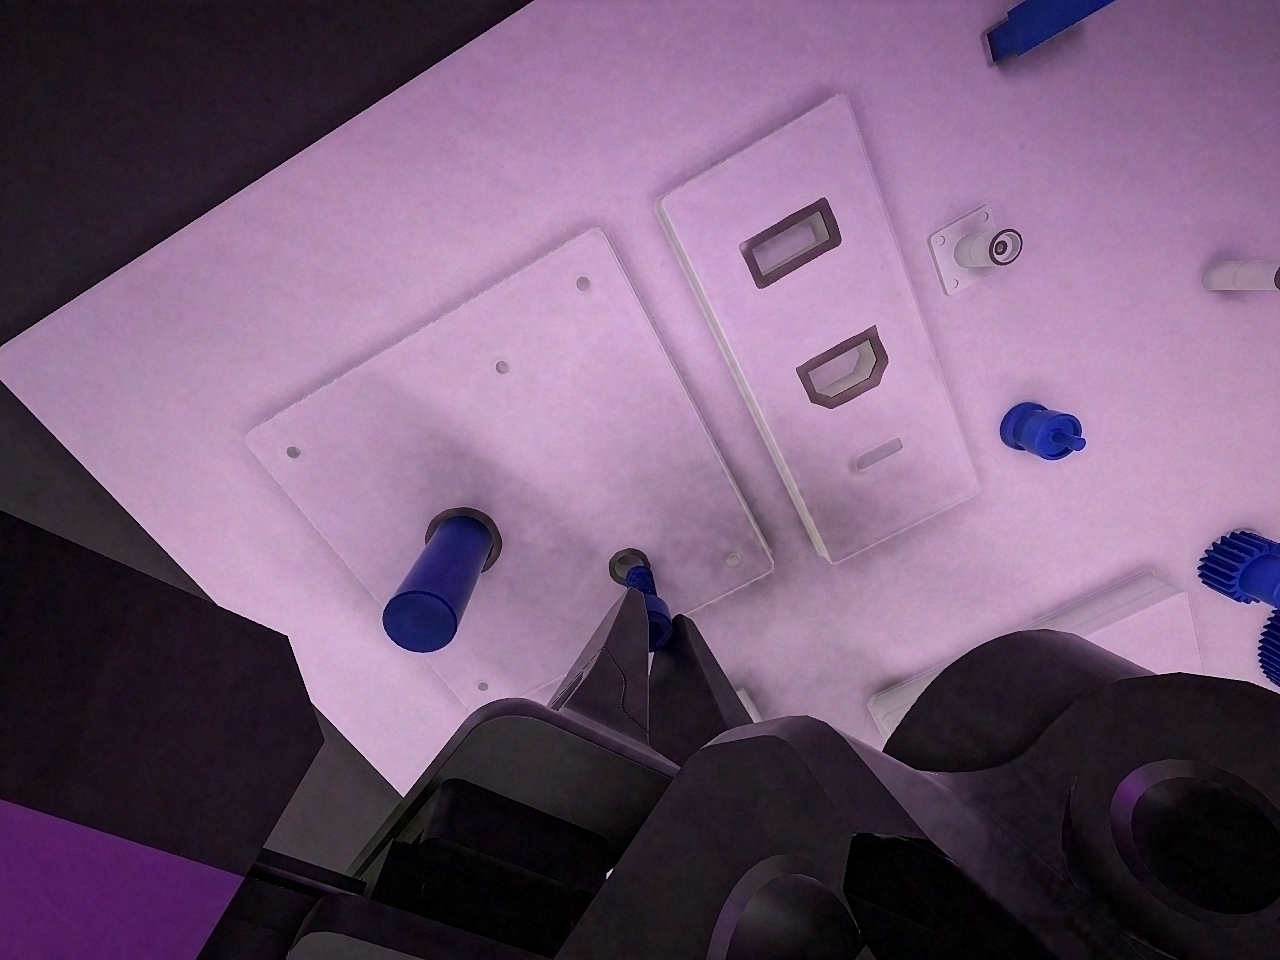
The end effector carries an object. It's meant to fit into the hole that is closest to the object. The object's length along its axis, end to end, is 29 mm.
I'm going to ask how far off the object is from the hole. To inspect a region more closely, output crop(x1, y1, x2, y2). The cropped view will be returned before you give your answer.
crop(590, 530, 690, 630)
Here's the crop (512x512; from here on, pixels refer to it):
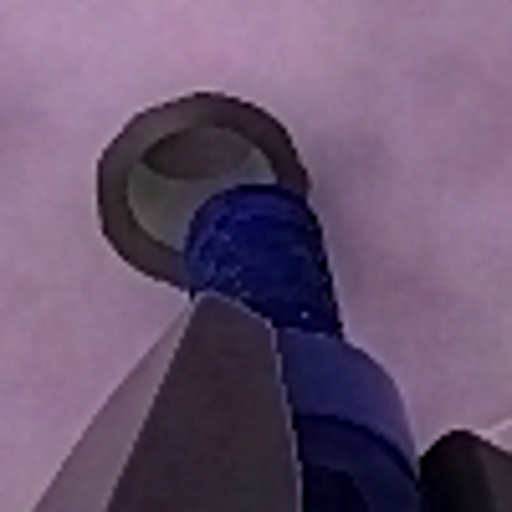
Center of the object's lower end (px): (252, 239)
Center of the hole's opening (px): (201, 193)
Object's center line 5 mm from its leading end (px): (258, 282)
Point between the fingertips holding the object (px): (277, 425)
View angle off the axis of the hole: 28 degrees
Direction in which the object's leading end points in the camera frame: [-0.07, -0.33, 0.94]
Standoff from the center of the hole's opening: 1.0 mm
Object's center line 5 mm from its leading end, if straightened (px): (258, 282)
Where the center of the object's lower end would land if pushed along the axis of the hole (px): (251, 231)
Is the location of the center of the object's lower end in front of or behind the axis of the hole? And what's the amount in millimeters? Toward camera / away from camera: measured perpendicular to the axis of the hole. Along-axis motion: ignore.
Behind, 2.9 mm
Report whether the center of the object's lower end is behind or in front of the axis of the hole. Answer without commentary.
Behind
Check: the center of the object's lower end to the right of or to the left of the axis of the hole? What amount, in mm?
Right, 2.7 mm
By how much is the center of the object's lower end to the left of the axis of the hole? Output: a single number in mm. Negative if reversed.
-2.7
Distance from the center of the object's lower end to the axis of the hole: 4.0 mm
